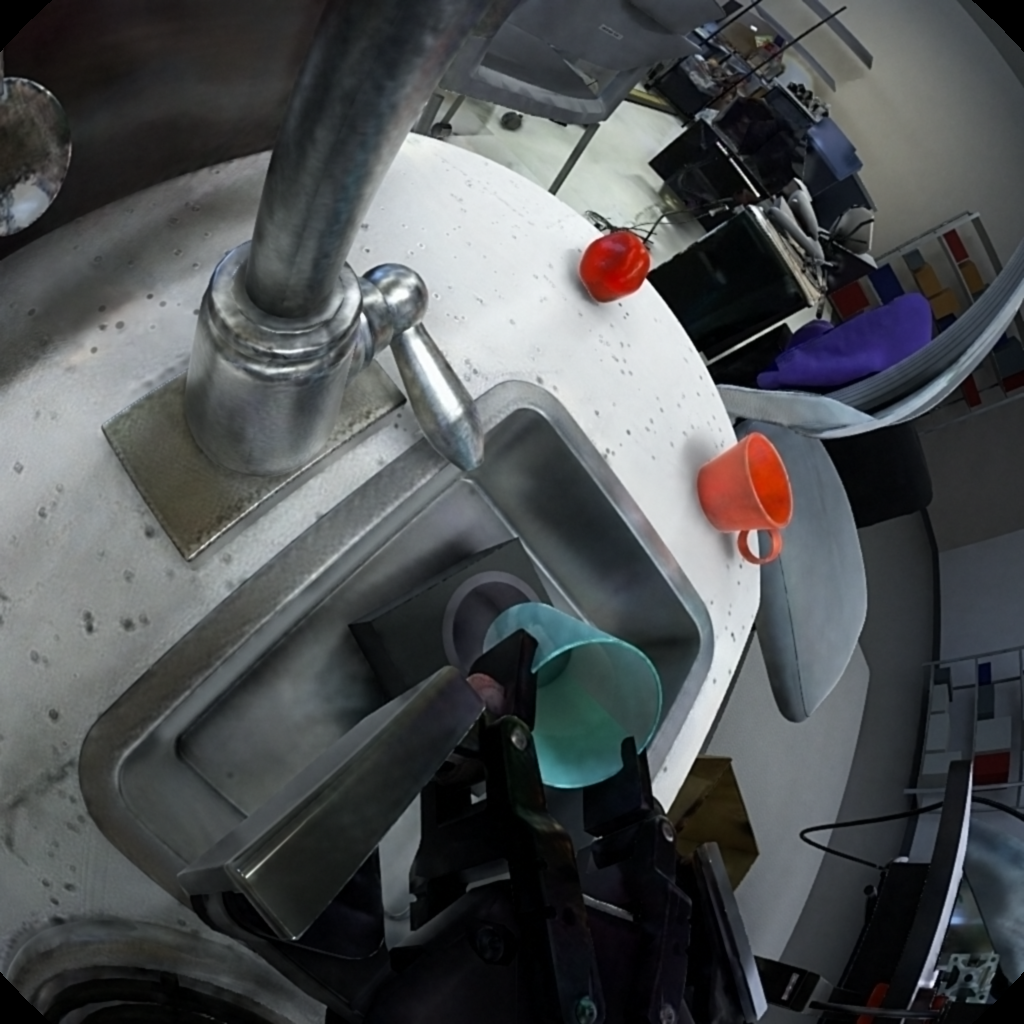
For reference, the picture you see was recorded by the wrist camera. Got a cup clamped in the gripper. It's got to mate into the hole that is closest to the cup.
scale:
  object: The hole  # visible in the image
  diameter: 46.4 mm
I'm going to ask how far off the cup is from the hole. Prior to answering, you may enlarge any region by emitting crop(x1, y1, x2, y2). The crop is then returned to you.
crop(390, 480, 700, 790)
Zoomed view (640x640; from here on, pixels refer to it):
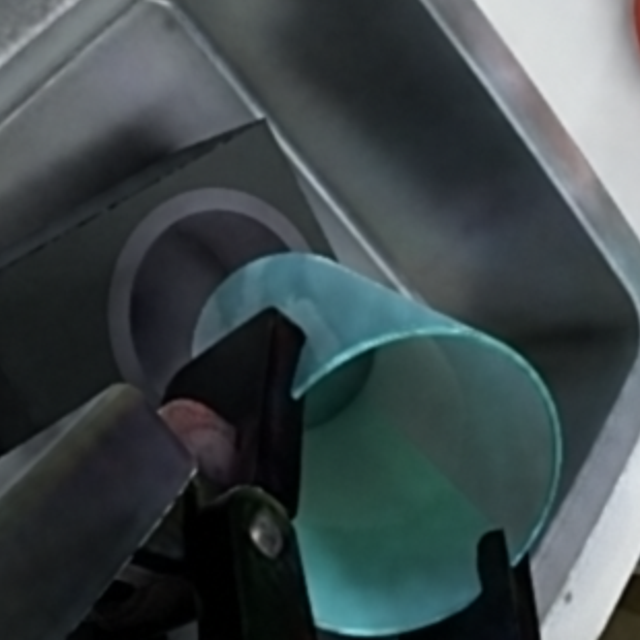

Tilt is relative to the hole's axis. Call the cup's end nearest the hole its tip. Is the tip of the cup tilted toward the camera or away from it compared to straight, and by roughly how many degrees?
Away from the camera, 19°

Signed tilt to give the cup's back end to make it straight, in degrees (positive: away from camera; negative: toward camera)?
+19°

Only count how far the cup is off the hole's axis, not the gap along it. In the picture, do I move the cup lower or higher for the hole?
Move it higher in the picture.

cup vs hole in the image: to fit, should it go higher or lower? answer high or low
high

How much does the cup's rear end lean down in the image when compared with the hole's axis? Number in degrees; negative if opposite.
18

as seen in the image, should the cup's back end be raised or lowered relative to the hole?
it should be raised.

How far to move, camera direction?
2.2 mm toward the camera.

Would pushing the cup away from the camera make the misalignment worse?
Yes

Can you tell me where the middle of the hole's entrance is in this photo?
(226, 316)

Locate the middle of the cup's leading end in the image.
(286, 345)

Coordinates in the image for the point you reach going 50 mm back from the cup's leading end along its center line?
(376, 446)

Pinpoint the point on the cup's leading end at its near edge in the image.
(190, 340)

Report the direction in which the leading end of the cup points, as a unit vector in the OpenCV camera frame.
[-0.24, -0.04, 0.97]

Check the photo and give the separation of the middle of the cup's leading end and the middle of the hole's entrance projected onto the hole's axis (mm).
18.8 mm

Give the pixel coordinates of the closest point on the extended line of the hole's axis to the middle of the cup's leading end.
(275, 312)

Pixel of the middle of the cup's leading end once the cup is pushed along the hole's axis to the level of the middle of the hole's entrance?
(236, 347)
